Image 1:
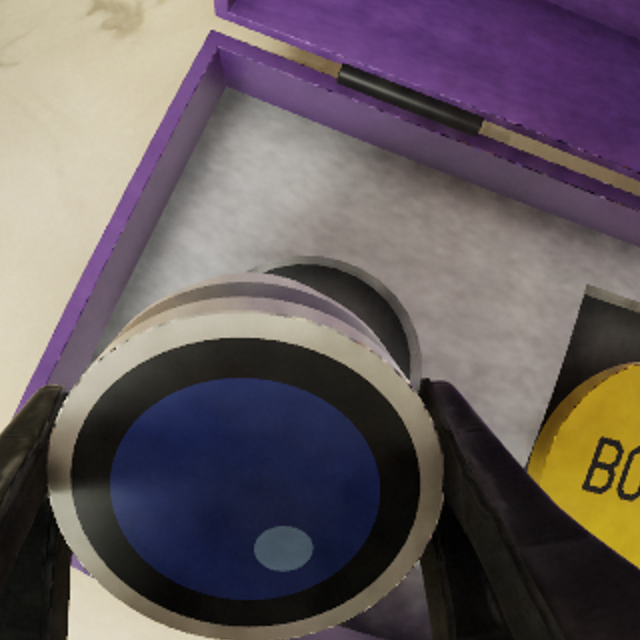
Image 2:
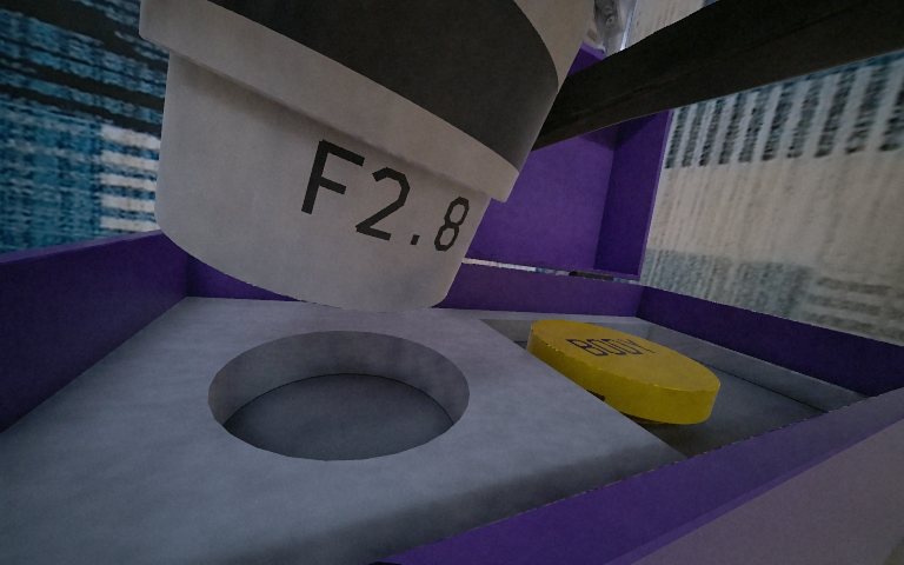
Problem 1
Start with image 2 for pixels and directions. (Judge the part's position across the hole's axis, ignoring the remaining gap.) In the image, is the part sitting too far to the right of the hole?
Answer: No
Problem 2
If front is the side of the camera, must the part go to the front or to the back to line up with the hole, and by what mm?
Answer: To the back, 9.7 mm.
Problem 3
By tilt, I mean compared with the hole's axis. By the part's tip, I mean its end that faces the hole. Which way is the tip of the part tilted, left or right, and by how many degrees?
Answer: Left, 10 degrees
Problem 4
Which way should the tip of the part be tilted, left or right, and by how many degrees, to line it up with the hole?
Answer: Right, 10 degrees
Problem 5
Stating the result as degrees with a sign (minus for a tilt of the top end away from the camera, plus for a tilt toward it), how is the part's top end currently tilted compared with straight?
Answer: +13°
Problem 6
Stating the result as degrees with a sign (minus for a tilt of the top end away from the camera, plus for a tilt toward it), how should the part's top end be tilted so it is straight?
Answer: -13°
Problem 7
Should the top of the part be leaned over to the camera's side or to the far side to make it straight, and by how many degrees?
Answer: To the far side, 13 degrees.
